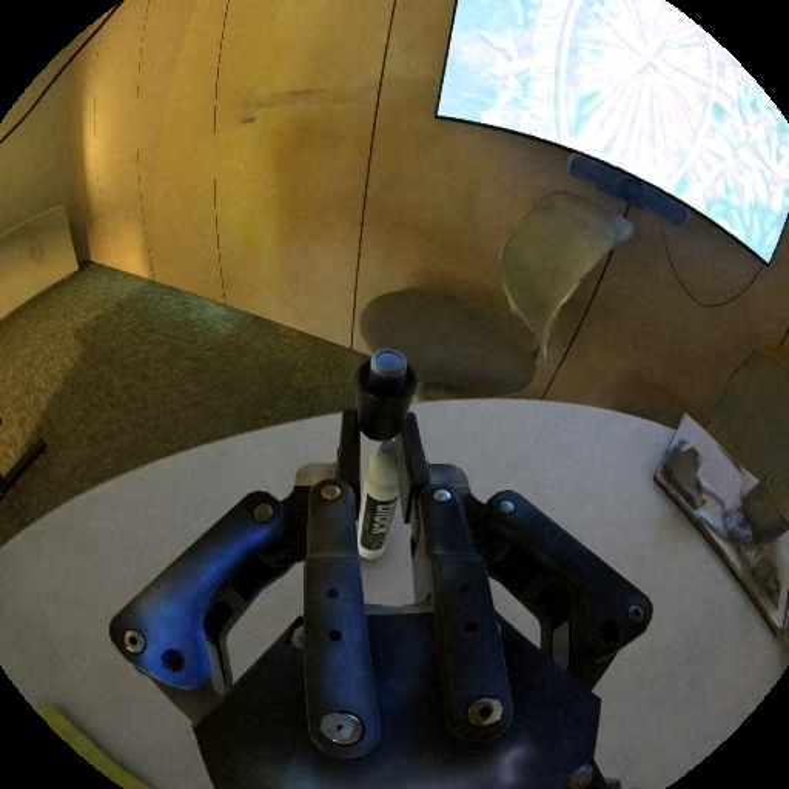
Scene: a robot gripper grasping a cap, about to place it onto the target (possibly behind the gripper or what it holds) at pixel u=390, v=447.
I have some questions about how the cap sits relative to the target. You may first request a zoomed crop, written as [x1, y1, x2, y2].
[280, 330, 450, 500]
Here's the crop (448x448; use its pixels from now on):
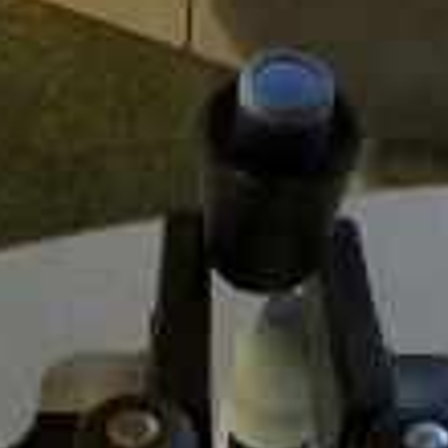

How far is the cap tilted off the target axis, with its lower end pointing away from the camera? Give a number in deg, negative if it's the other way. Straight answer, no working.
6

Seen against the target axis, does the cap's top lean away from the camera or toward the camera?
toward
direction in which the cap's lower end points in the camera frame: [-0.12, 0.66, 0.74]
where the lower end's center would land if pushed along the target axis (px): (252, 323)
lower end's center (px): (263, 249)

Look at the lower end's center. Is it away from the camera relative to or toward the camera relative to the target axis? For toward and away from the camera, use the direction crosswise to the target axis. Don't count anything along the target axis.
toward

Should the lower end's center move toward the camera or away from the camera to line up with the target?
away
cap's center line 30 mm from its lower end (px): (287, 82)
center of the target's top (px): (291, 311)
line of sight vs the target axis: 39 deg

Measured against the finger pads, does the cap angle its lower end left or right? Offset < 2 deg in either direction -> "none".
none
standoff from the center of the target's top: 16.5 mm
